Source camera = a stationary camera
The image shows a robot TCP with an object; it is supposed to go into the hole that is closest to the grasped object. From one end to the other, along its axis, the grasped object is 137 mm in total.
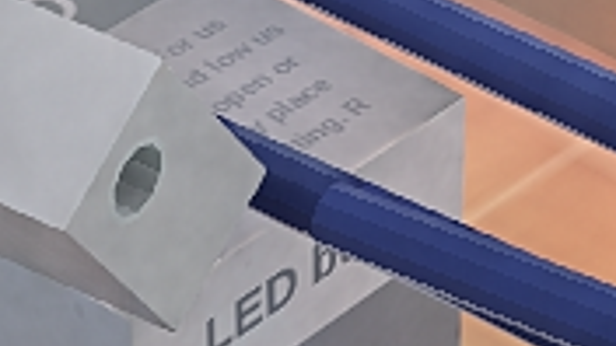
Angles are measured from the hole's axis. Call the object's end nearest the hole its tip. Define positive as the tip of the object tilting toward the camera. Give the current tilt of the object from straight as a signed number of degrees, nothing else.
4
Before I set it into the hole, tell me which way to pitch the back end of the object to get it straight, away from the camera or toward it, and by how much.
Toward the camera by 4°
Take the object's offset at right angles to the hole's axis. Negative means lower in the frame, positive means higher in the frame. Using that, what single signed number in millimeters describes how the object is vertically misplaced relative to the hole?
+5 mm
